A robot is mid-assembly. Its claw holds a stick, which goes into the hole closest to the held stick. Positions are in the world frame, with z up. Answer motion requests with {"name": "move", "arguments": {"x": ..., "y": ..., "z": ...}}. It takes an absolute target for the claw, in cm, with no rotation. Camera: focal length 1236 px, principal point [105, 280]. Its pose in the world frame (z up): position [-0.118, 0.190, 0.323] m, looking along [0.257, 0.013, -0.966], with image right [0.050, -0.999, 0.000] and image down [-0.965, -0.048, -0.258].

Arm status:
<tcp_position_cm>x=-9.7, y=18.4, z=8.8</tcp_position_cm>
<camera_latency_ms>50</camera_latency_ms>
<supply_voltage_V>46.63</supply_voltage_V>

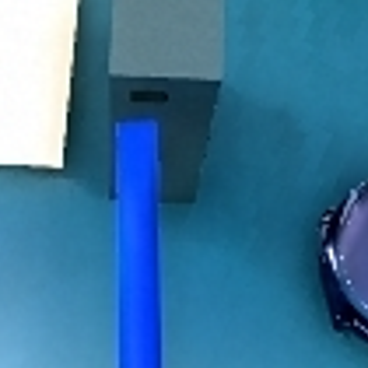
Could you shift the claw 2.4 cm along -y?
{"name": "move", "arguments": {"x": -9.7, "y": 16.0, "z": 8.8}}
